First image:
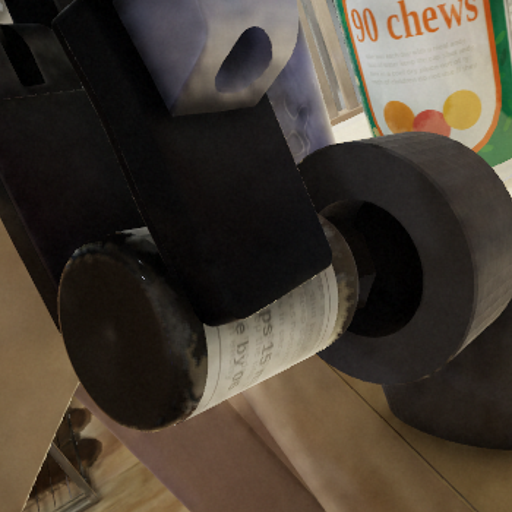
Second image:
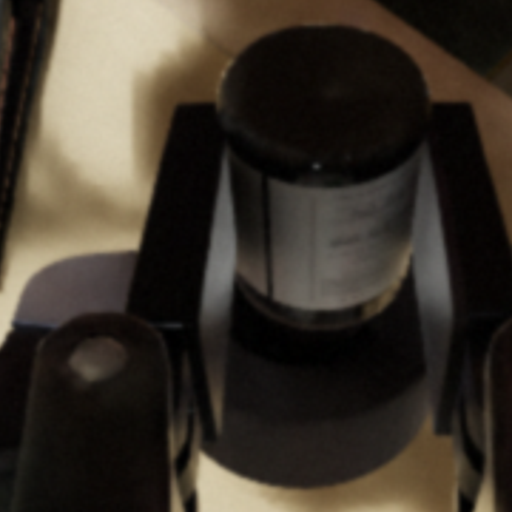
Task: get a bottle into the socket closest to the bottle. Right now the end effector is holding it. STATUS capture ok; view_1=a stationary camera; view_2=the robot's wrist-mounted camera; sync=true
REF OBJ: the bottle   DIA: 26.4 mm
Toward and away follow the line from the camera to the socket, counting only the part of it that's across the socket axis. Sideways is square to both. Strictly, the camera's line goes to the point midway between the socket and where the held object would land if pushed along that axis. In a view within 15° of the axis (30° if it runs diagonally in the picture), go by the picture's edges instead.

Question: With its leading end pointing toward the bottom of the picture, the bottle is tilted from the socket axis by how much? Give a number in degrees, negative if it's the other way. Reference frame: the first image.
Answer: 4
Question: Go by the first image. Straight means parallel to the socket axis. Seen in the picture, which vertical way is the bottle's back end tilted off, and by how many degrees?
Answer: Up, 4°
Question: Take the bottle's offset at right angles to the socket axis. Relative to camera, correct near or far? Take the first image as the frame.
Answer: Near
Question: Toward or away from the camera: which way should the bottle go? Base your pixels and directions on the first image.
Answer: Toward the camera
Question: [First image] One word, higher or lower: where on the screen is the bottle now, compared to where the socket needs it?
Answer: higher
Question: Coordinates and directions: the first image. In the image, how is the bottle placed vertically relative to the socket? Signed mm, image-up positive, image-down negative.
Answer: +3 mm
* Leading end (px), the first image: (334, 266)
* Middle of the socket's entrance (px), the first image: (359, 270)
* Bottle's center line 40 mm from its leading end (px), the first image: (152, 326)
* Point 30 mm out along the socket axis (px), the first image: (250, 324)
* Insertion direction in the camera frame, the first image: [0.51, -0.27, 0.82]
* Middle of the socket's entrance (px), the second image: (301, 296)
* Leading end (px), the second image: (318, 293)
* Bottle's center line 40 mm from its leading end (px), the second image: (322, 119)
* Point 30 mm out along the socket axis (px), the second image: (302, 168)
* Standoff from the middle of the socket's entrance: 4 mm
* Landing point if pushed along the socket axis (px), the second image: (317, 307)
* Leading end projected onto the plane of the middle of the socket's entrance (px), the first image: (345, 261)
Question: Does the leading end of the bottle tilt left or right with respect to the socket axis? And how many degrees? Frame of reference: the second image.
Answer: 0°
